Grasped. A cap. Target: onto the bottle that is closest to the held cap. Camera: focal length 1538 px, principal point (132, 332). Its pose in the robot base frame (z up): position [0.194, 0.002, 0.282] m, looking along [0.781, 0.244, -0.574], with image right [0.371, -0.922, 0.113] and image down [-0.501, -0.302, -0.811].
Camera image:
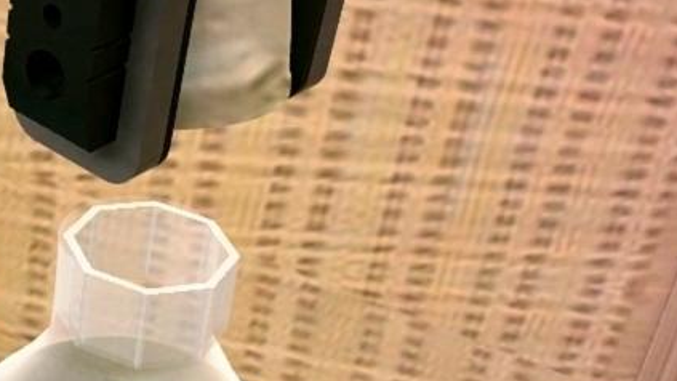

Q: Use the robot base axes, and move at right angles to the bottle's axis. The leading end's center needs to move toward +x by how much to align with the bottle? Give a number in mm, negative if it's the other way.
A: -2
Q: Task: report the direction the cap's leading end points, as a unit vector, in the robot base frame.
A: [-0.05, -0.15, -0.99]
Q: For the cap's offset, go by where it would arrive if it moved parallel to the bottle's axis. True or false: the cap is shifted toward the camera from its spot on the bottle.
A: False
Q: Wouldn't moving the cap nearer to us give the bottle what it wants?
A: Yes
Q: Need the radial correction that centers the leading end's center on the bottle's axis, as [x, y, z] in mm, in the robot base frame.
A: [-2.3, -0.3, 0.0]
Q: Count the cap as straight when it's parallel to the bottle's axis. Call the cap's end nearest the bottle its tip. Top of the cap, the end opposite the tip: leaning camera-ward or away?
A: Away
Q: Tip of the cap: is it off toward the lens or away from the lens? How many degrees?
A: Toward the lens, 5°
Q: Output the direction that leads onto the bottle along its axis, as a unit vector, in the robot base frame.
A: [0.00, 0.00, -1.00]
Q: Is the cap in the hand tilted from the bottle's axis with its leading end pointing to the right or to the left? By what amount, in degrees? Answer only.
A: 7° right
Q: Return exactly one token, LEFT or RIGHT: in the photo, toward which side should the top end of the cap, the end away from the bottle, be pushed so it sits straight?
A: RIGHT
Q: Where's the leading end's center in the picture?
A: (176, 87)
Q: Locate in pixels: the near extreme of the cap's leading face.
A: (169, 129)
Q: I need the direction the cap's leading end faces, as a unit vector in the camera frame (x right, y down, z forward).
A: [0.00, 0.87, 0.49]
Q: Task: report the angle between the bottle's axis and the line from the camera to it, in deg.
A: 58
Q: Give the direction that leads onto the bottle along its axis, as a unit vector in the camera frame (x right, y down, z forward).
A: [-0.11, 0.81, 0.57]
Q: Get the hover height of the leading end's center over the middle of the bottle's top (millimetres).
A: 25
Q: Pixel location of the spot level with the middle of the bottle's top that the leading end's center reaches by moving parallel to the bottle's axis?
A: (155, 237)
